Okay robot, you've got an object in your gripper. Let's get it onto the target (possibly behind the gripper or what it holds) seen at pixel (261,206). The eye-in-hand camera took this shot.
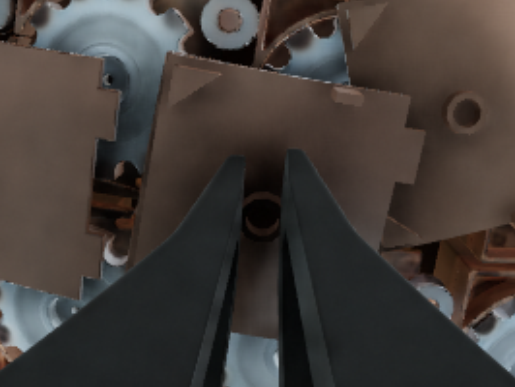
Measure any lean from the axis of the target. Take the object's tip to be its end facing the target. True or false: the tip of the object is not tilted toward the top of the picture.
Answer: False
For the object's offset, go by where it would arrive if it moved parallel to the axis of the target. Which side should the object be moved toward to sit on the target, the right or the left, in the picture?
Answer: left
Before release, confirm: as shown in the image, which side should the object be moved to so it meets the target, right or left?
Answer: Left
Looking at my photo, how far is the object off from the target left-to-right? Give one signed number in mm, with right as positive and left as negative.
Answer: +3 mm
